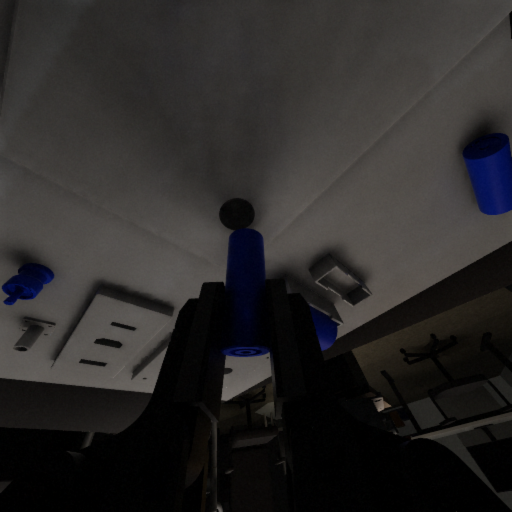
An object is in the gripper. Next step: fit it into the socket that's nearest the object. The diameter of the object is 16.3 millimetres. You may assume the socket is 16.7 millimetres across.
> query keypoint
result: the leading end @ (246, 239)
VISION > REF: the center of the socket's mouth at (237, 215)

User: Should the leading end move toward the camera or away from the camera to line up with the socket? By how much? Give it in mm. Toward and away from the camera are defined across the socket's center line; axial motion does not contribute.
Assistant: 8.5 mm toward
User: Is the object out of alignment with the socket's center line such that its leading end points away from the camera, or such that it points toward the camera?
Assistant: Toward
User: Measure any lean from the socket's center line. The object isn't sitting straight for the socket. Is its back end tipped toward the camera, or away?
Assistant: Away
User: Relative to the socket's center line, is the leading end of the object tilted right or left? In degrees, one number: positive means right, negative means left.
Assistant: +8
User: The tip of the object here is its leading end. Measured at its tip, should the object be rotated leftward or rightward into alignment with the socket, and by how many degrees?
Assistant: Leftward, 8°
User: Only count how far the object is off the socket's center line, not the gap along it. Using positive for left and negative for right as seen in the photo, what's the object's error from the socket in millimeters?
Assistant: -2.4 mm
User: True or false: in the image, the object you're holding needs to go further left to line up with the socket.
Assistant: True
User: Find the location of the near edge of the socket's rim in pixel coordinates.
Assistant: (234, 198)
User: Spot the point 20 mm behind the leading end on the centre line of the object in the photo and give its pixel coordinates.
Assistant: (245, 276)
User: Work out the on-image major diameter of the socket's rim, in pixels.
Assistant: 35
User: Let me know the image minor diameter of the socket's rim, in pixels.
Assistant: 32
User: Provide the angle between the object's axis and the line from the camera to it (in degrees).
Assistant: 49
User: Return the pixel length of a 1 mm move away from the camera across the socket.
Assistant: 1.9
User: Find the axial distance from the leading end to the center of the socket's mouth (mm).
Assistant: 9.2
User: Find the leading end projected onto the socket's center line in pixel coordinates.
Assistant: (238, 225)
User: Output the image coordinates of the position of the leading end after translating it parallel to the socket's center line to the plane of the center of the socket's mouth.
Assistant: (244, 229)
